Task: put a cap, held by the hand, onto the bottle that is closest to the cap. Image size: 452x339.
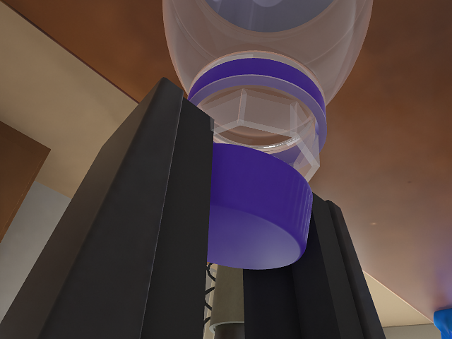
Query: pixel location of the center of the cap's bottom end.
(234, 190)
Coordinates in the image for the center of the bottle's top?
(249, 167)
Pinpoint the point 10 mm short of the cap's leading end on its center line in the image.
(225, 233)
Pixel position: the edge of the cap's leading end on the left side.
(161, 176)
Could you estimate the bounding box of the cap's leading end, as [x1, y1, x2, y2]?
[160, 142, 312, 225]
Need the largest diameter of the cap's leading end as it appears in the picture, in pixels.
154
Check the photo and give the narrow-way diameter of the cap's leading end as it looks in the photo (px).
78
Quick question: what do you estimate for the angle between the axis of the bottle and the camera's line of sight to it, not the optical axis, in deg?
53
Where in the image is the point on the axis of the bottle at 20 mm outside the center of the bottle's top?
(240, 261)
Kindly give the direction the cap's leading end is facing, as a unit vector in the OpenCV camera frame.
[0.20, -0.82, 0.54]
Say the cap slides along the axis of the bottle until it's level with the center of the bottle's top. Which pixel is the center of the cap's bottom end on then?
(235, 184)
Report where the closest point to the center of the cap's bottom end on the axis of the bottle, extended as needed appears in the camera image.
(248, 174)
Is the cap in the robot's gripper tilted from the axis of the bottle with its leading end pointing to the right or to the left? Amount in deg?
5° right
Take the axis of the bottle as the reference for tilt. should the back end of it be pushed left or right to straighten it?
right
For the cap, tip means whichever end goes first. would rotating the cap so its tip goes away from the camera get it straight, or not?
yes
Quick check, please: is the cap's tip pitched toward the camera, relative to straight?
Yes
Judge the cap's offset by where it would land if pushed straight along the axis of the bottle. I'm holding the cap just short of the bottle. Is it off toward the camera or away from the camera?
It's off away from the camera.
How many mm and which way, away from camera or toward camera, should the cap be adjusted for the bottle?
6 mm toward the camera.
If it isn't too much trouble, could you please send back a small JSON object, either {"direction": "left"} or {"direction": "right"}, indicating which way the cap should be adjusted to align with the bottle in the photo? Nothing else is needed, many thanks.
{"direction": "right"}
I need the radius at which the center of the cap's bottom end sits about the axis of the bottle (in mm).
7
